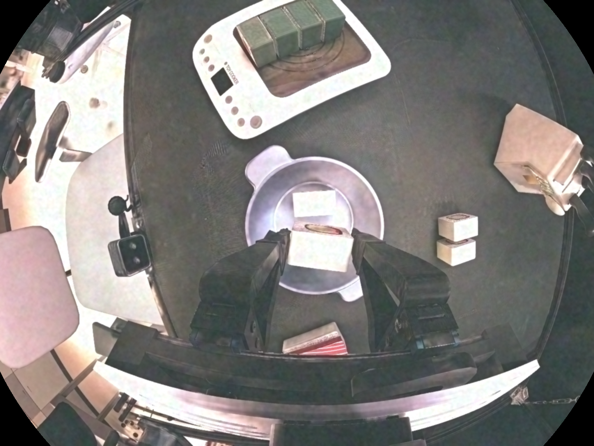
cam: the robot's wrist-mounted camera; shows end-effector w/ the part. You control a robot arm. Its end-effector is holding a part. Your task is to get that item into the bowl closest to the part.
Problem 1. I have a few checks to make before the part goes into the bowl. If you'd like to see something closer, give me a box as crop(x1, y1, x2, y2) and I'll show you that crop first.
crop(170, 110, 400, 340)
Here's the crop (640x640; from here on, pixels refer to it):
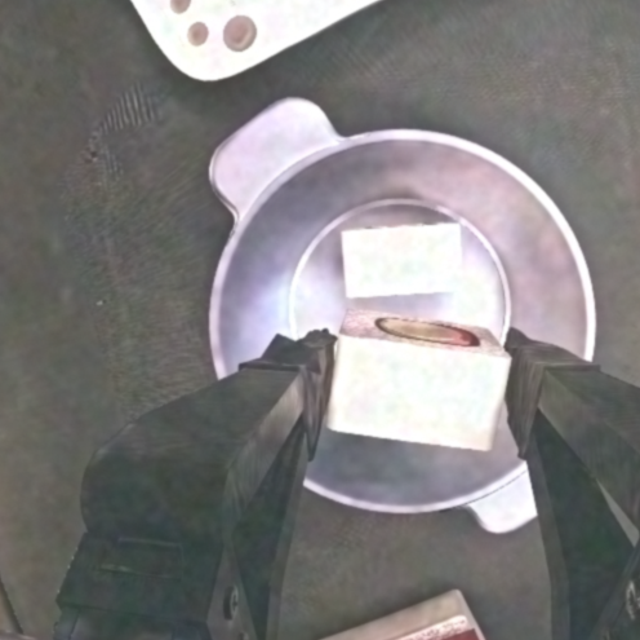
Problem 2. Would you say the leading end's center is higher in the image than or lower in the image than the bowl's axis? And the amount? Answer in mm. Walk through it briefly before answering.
Leading end at (412,356), bowl at (406,332)
Gap along the axis ≈ 21.4 mm
Pushed straight in, it lands at (407,339)
Its miss has a component of 7.1 px down in the image
Scale that way ≈ 3.3 px/mm
Offset = 7.1 / 3.3 = 2.2 mm
Final answer: 2.2 mm lower
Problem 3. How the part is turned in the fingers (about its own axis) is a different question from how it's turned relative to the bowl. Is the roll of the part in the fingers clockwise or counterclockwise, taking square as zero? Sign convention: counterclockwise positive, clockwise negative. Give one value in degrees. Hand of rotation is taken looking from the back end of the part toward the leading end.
-7
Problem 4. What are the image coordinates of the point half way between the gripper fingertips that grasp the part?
(417,346)
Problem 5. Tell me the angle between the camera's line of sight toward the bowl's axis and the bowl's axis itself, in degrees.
11
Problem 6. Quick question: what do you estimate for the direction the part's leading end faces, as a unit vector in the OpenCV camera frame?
[0.03, -0.16, 0.99]
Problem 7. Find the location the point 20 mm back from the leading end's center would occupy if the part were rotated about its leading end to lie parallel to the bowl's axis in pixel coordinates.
(417,375)
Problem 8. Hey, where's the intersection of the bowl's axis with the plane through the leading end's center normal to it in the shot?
(411,348)
